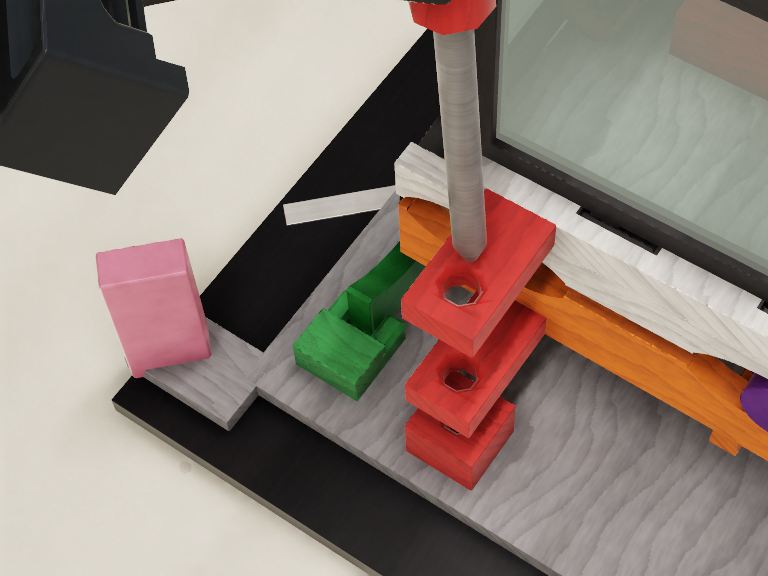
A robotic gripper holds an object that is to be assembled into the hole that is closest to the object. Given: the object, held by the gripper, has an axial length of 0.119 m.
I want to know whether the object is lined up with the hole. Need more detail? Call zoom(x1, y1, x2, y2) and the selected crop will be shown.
zoom(390, 180, 560, 350)
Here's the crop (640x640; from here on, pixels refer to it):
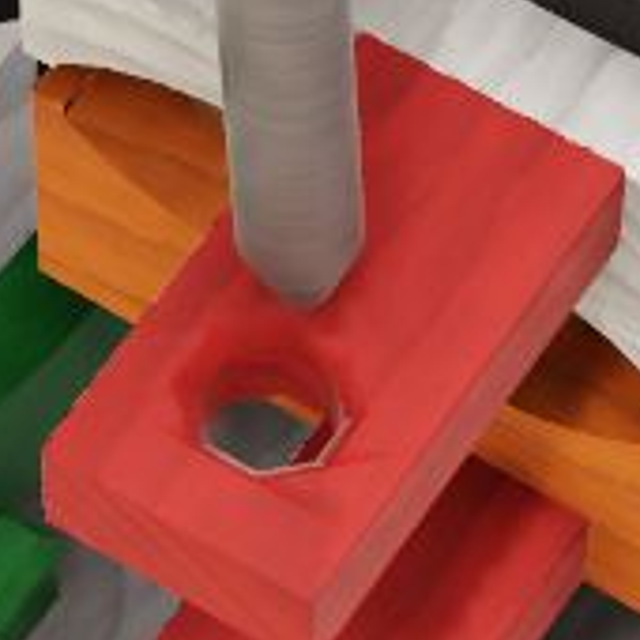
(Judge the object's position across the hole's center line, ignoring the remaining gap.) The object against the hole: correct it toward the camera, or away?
toward the camera
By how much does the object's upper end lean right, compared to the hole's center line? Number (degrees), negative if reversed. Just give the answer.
-3.1
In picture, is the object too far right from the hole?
Yes
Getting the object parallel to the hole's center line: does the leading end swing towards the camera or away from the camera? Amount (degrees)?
away, 4.0 deg
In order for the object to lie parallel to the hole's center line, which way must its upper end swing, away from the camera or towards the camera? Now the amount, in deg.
towards, 4.0 deg
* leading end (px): (304, 289)
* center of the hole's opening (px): (271, 395)
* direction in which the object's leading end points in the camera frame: [0.09, 0.57, 0.82]
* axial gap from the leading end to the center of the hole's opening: 2.1 mm
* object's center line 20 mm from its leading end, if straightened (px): (307, 112)
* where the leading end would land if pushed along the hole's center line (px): (303, 306)
